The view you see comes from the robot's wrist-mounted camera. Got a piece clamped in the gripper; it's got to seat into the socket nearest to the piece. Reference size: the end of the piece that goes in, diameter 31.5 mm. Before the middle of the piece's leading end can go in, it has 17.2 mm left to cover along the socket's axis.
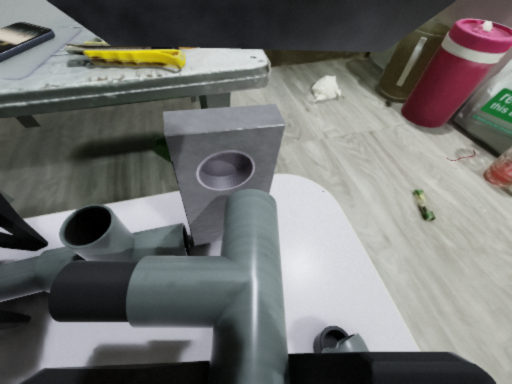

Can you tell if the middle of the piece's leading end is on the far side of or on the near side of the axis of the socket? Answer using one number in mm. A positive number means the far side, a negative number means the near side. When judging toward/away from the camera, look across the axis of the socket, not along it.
+15.9
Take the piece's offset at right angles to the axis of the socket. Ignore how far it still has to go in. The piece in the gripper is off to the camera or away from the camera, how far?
Away from the camera, 15.9 mm.
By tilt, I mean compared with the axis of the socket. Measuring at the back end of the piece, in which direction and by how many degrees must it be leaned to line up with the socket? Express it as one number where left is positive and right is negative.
-14°
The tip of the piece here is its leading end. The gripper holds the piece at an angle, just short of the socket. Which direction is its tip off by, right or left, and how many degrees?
Right, 14 degrees
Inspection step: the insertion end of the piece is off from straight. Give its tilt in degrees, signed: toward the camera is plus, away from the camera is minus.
-7°
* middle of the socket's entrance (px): [226, 172]
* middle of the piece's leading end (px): [251, 205]
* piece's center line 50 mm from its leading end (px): [250, 288]
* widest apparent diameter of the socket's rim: 55 px
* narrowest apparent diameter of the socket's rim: 36 px
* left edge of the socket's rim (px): [199, 179]
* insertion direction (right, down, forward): [-0.25, -0.79, 0.56]
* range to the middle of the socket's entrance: 14.5 cm
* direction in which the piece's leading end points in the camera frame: [0.00, -0.76, 0.65]
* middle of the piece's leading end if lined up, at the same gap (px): [232, 195]
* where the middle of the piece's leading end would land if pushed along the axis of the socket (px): [244, 183]
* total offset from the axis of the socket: 18.4 mm
